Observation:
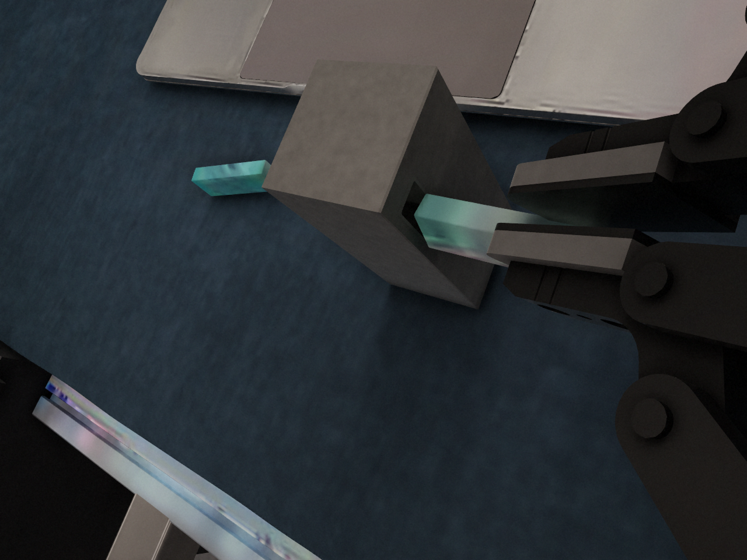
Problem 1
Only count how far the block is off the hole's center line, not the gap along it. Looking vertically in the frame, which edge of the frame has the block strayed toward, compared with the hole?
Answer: The bottom edge
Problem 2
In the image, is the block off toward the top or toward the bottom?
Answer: Bottom
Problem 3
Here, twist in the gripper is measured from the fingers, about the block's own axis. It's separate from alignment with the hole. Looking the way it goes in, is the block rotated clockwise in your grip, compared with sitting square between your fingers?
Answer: Yes
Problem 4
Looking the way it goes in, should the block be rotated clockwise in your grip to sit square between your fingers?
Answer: No
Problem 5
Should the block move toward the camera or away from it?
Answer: toward
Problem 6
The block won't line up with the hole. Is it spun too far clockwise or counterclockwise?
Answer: It's spun 14° too far clockwise.
